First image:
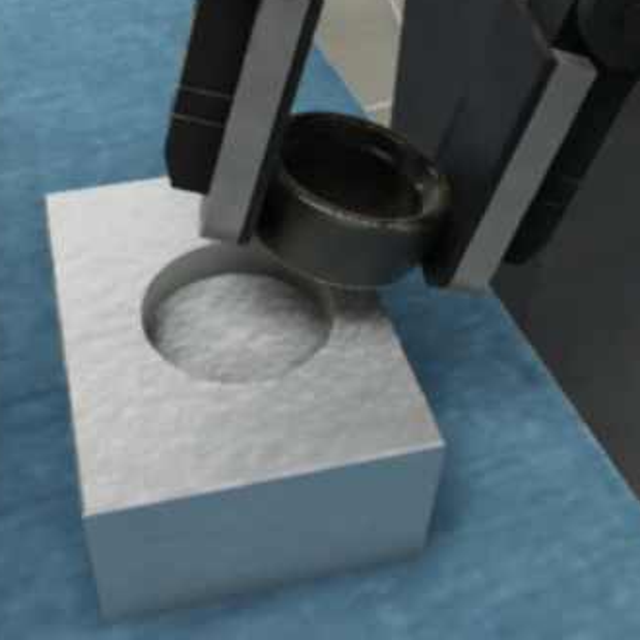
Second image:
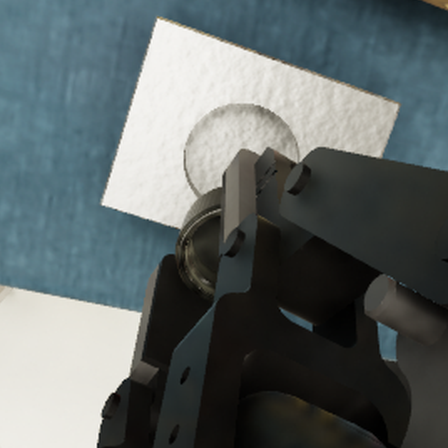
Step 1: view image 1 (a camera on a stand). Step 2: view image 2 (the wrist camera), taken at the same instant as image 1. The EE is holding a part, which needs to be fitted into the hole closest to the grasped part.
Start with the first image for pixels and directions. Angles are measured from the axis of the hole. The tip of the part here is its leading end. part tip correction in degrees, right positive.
14
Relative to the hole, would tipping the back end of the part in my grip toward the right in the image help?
No
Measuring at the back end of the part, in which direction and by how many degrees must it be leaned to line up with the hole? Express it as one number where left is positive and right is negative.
+14°
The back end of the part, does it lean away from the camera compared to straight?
Yes
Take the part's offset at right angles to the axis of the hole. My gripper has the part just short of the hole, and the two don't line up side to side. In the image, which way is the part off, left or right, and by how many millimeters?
Right, 13.4 mm
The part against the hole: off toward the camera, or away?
away
